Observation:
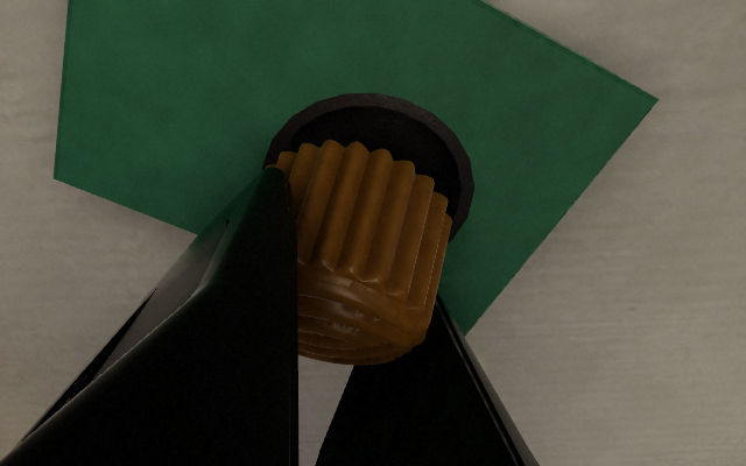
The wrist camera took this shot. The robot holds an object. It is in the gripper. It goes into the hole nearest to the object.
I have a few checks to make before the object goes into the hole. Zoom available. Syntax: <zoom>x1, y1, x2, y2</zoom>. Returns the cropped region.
<zoom>240, 0, 640, 400</zoom>
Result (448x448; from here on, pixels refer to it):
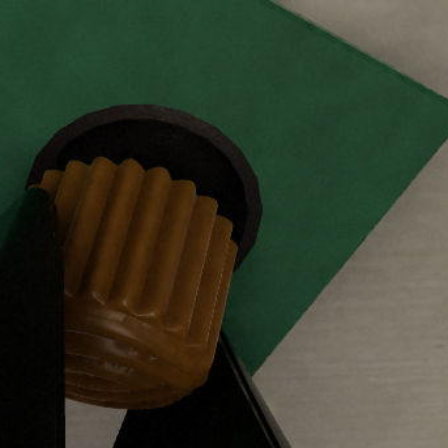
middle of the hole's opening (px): x=142, y=215
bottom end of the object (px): x=128, y=236
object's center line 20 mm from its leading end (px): x=91, y=361
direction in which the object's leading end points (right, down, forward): [0.19, -0.75, 0.64]
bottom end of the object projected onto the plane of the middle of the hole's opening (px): x=131, y=216

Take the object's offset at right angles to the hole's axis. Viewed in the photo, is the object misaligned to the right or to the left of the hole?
Left

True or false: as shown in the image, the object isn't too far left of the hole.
False

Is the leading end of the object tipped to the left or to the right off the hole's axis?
right

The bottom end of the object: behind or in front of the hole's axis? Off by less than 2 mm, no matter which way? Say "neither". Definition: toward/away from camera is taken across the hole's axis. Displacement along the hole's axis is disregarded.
neither

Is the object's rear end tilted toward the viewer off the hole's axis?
no

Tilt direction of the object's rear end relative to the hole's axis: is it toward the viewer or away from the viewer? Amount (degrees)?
away, 18 deg
